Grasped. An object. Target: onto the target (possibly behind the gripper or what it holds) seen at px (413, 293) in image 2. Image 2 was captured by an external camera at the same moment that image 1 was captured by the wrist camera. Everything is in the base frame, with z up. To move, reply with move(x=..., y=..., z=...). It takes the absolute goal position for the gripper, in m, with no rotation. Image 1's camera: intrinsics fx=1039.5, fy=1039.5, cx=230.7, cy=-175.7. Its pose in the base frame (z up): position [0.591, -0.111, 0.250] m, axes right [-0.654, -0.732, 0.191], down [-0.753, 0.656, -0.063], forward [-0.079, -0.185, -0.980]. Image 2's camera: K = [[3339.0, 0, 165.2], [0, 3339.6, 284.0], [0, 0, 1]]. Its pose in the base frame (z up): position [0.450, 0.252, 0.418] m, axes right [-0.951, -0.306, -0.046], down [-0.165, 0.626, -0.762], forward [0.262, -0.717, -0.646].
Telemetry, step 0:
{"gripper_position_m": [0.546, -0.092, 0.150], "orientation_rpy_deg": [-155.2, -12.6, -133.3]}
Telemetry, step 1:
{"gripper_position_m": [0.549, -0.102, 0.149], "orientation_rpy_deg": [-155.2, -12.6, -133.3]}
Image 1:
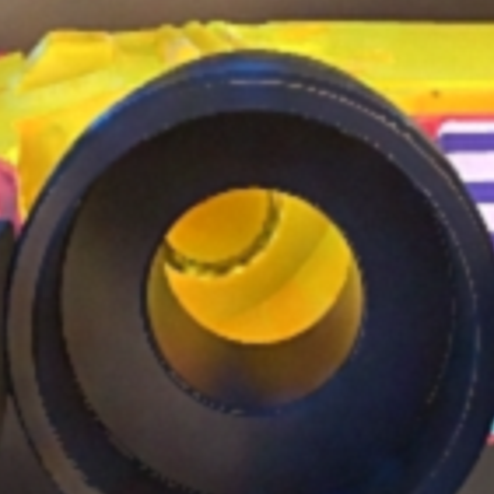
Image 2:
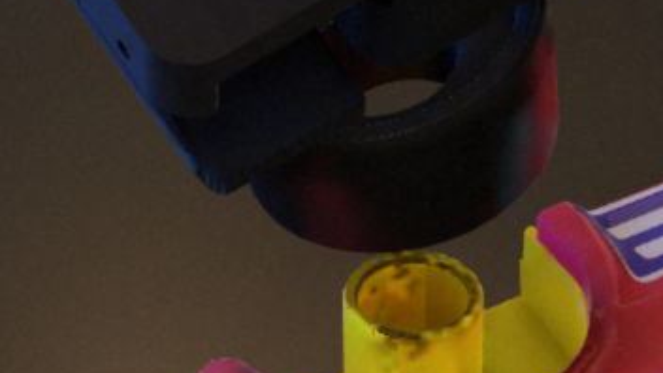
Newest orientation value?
[-155.2, -12.6, -133.3]
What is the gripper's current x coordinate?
0.549 m
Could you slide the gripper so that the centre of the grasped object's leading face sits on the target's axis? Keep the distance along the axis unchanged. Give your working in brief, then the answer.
Now at [0.549, -0.102, 0.149]
Move by [-0.002, 0.002, 0.000]
x: 0.549 - 0.002 = 0.547
y: -0.102 + 0.002 = -0.100
z: 0.149 + 0.000 = 0.149
Answer: move(x=0.547, y=-0.100, z=0.149)
